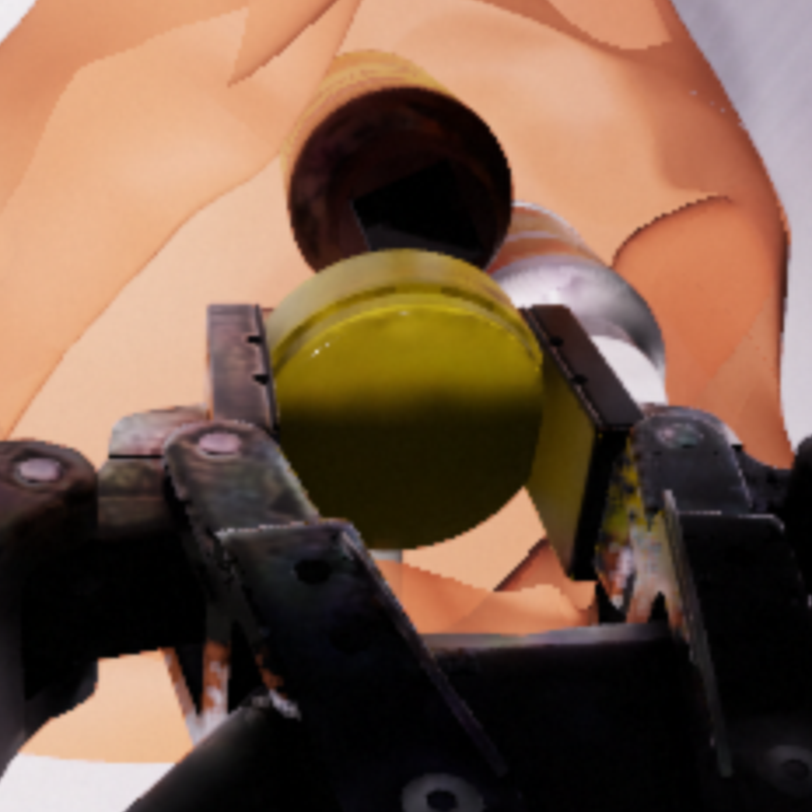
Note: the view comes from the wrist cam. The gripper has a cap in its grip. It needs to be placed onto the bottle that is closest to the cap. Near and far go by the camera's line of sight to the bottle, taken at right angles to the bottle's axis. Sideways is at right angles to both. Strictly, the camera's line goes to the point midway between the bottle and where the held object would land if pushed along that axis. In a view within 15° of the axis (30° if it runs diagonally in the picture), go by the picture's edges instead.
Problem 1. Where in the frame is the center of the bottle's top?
(418, 230)
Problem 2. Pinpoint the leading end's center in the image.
(390, 379)
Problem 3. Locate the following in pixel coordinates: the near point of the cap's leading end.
(335, 263)
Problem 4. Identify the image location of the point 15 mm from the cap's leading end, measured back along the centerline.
(406, 443)
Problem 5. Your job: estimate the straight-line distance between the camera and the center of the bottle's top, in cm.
24.8 cm
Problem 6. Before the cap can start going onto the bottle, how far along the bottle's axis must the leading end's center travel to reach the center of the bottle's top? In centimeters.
7.68 cm
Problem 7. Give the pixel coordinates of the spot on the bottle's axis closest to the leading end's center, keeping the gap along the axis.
(493, 366)
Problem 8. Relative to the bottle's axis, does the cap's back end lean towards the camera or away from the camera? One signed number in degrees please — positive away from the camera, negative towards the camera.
12
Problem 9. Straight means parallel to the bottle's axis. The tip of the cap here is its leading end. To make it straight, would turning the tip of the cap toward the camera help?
No
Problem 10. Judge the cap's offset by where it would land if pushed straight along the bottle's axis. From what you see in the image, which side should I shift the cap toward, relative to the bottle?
The right
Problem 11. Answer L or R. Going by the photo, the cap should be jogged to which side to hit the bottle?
R
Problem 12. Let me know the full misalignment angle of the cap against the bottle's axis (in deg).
12°
